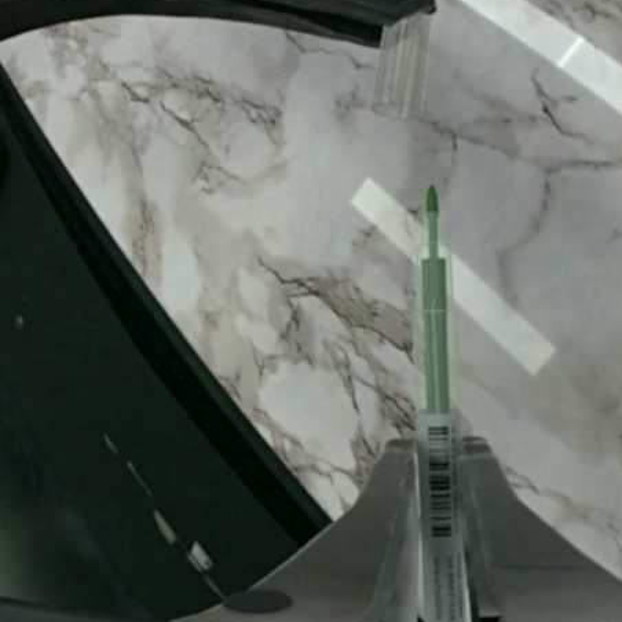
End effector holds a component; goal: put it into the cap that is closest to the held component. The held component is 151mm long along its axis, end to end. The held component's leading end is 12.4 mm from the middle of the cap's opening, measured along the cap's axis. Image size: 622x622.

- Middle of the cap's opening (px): (395, 111)
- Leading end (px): (431, 184)
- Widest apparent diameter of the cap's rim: 42 px
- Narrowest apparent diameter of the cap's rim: 13 px
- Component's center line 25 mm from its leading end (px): (434, 301)
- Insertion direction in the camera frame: [0.10, -0.99, 0.00]
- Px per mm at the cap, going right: 4.9
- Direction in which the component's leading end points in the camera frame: [-0.03, -1.00, -0.06]
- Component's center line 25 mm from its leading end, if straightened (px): (418, 300)
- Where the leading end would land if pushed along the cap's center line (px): (438, 129)
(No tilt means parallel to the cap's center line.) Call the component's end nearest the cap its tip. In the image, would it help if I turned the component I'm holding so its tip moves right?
Yes
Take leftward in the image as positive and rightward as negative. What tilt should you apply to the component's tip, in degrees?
-8°
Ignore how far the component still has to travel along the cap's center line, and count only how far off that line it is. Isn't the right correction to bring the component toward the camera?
Yes
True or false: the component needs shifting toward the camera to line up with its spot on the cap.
True
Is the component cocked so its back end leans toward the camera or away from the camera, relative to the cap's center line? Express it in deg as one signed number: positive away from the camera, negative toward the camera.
3
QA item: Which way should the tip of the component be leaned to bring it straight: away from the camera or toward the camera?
The tip should be leaned 3° away from the camera.
